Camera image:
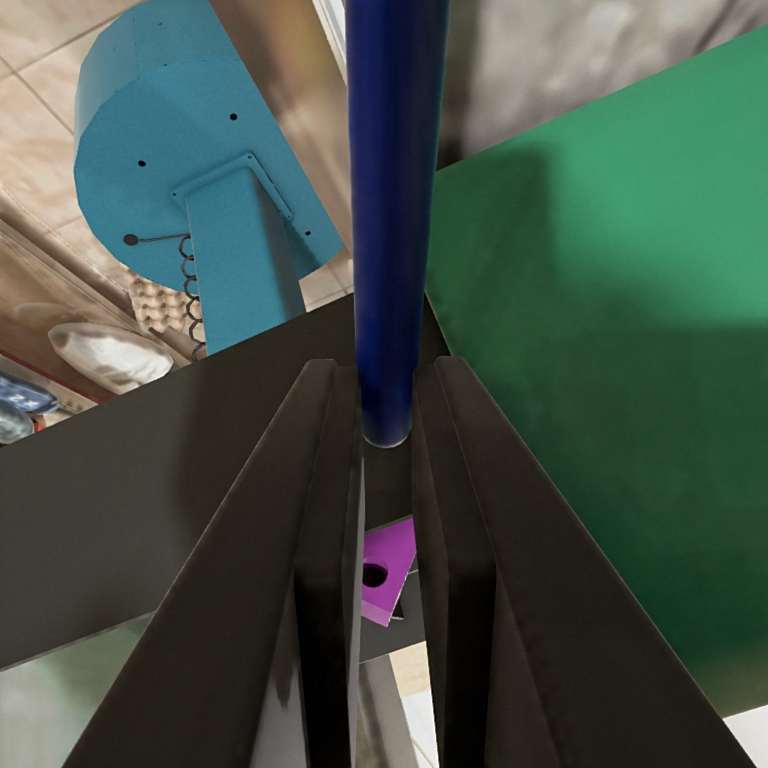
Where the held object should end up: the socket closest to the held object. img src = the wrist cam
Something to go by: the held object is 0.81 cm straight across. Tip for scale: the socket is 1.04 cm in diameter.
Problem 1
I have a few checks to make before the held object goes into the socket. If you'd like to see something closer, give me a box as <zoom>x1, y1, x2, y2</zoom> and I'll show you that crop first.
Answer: <zoom>190, 210, 640, 660</zoom>
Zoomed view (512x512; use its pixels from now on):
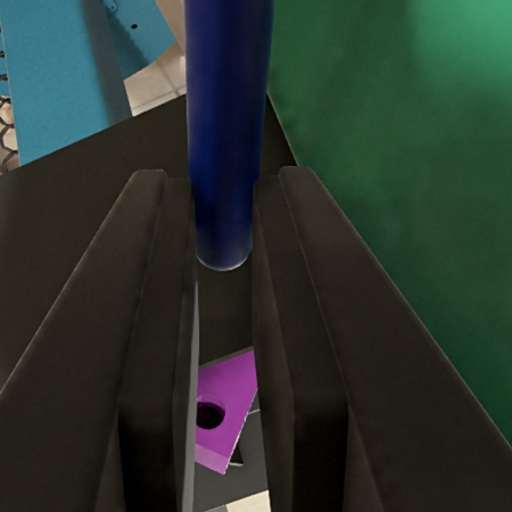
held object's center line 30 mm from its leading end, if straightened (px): (234, 111)
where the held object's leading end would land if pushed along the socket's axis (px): (206, 425)
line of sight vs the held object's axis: 36 deg
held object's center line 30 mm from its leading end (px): (227, 74)
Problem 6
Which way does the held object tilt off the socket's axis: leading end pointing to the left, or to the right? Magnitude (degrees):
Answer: right, 1 deg
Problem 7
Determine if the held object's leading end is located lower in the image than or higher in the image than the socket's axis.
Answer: lower
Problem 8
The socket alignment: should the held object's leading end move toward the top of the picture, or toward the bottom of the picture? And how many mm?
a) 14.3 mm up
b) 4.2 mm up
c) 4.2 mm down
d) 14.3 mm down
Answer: b
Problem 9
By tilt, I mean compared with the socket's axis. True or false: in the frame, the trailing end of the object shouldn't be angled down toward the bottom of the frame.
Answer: False
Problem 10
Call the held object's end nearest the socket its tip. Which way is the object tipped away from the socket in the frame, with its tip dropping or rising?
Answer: dropping
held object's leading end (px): (221, 252)
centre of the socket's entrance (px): (208, 411)
